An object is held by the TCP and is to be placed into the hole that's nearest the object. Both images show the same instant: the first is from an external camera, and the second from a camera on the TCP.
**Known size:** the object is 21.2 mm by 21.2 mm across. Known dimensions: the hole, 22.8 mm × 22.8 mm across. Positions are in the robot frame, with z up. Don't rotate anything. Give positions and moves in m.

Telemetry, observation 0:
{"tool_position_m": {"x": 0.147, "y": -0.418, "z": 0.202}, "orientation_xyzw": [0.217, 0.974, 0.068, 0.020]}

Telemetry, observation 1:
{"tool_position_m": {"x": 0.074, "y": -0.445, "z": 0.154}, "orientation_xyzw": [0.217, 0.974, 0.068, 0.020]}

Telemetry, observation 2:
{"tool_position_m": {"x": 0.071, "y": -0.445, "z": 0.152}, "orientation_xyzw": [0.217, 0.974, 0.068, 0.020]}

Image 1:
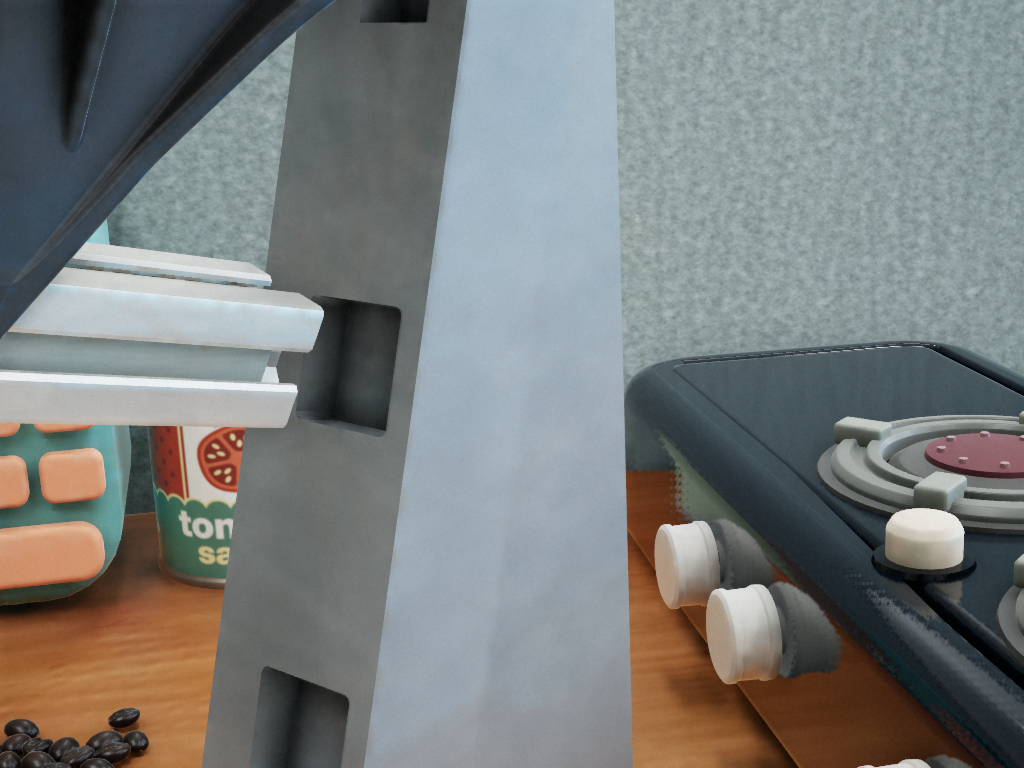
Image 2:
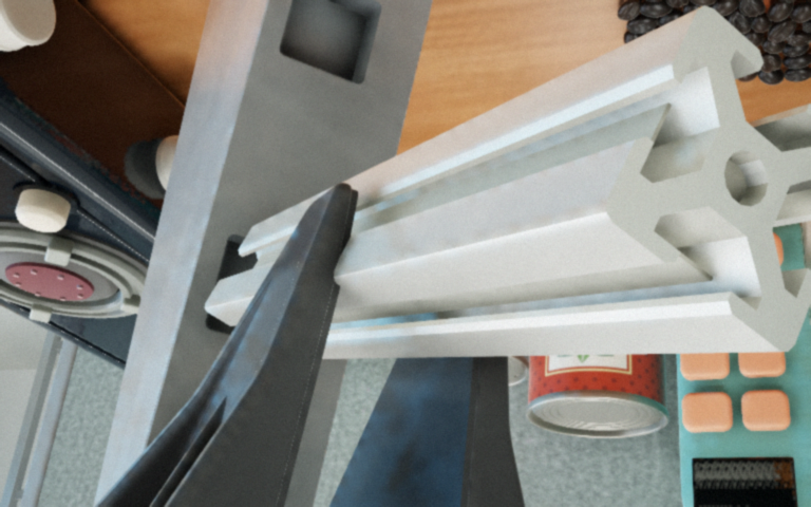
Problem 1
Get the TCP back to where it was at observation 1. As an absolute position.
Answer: {"x": 0.074, "y": -0.445, "z": 0.154}

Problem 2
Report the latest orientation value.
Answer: [0.217, 0.974, 0.068, 0.020]

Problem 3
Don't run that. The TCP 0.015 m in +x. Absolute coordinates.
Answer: {"x": 0.086, "y": -0.445, "z": 0.152}
